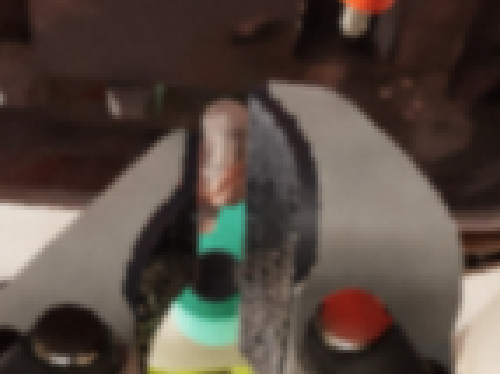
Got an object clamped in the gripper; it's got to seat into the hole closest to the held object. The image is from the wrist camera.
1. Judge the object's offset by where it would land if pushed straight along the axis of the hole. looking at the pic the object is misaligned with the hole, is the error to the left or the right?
to the right
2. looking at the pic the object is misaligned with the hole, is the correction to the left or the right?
to the left
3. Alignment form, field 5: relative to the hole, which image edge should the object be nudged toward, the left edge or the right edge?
Left edge
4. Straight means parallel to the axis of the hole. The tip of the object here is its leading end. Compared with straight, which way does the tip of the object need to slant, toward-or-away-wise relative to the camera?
Away from the camera
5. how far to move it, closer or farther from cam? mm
closer, 1.6 mm
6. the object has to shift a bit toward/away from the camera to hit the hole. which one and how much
toward, 1.6 mm
